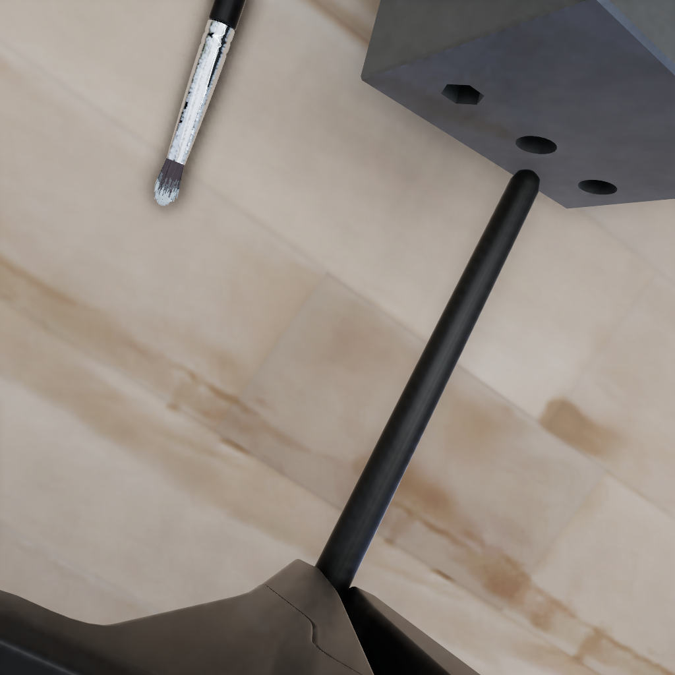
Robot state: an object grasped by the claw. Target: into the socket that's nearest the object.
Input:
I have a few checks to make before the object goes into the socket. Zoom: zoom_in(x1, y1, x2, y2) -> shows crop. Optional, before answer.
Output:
zoom_in(410, 80, 670, 340)
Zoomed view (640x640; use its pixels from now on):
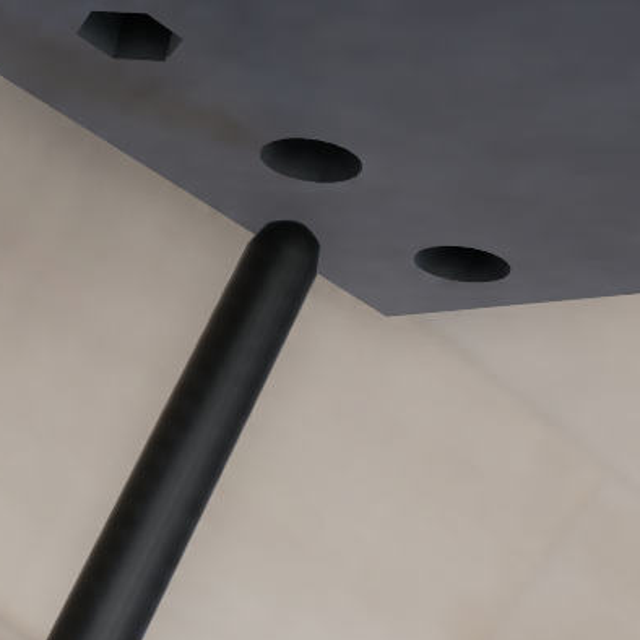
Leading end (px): (297, 227)
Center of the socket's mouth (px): (310, 160)
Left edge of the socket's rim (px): (259, 152)
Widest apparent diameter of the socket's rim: 104 px
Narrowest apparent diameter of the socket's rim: 42 px
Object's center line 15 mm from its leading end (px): (198, 430)
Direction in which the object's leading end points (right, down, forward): [0.45, -0.89, 0.10]
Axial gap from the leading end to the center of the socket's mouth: 5 mm
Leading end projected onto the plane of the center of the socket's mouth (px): (312, 160)
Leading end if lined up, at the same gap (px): (295, 227)
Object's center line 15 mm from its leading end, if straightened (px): (246, 448)
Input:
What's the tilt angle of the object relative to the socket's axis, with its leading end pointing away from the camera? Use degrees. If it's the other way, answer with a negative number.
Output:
3
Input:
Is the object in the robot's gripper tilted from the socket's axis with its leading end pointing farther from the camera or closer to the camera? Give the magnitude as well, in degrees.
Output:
3 degrees farther
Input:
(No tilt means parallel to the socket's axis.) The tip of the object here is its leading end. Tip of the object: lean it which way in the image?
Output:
Left
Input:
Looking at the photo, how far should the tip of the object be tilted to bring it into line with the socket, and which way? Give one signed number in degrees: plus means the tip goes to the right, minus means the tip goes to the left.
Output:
-12°
